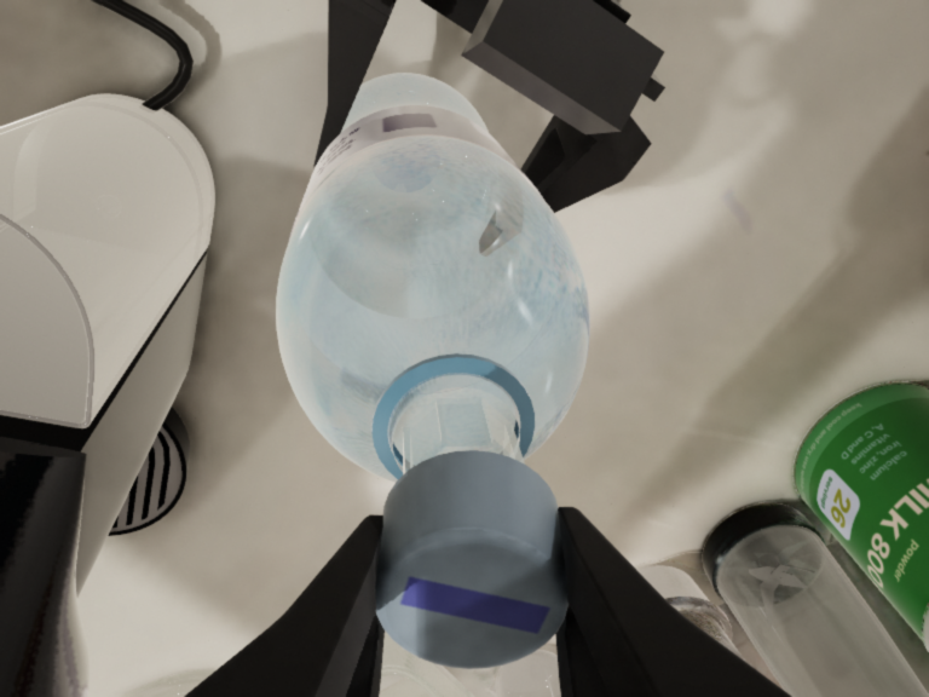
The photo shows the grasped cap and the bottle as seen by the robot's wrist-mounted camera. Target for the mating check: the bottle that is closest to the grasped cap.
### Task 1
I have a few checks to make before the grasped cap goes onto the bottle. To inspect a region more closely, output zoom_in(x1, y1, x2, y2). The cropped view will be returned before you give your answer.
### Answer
zoom_in(320, 380, 600, 660)
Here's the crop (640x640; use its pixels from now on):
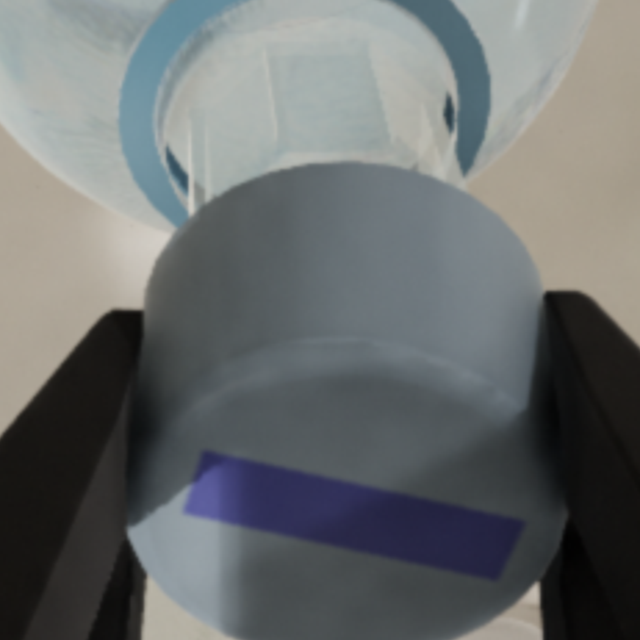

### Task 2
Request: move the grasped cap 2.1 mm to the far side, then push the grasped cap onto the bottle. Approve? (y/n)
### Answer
No. Tilt the grasped cap's back end 7° right, pivoting on its leading end. Then make that move, and slide it straight on.
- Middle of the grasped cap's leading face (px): (344, 325)
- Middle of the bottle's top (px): (331, 249)
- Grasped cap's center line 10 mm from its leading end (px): (344, 431)
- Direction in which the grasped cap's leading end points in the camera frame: [0.01, -0.47, 0.88]
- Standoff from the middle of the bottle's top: 11.0 mm
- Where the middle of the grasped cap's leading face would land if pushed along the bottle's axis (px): (327, 228)
